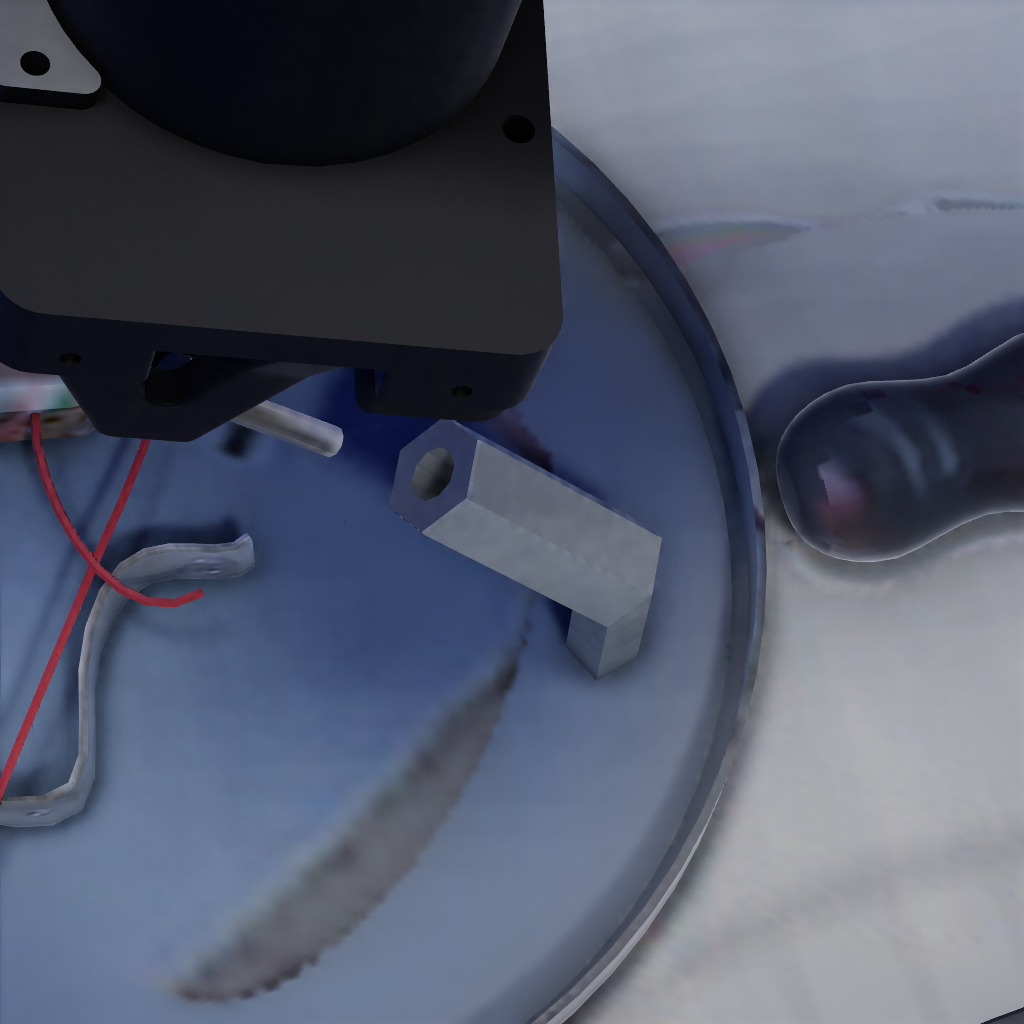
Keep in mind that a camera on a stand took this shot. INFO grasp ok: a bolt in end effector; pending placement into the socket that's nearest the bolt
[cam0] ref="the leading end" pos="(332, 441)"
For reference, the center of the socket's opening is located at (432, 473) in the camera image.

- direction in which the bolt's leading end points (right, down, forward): [0.71, 0.26, 0.65]
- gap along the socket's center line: 13 mm
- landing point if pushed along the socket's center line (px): (390, 471)
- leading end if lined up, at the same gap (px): (374, 443)
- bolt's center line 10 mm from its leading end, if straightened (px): (285, 416)
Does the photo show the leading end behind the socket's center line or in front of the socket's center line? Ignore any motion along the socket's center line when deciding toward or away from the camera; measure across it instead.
behind
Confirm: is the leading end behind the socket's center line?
yes
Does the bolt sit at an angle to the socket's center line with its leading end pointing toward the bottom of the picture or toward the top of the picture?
up
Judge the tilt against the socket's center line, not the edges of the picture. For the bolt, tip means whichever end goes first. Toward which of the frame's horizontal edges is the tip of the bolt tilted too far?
Toward the top edge
